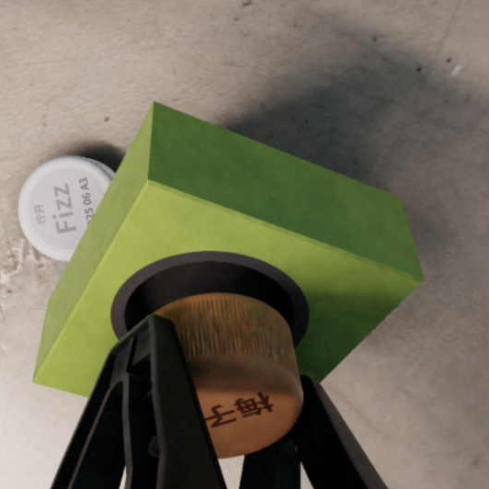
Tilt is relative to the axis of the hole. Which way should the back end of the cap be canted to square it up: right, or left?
It should be canted left.
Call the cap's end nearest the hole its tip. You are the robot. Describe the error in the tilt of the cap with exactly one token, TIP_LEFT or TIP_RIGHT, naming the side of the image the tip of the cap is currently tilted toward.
TIP_LEFT
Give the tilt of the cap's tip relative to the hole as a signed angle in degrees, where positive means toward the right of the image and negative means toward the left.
-4.5°
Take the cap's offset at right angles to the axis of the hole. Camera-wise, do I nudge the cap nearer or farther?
nearer
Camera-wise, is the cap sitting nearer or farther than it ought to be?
farther
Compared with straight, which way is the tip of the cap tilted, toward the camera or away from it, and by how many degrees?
Away from the camera, 1.6°
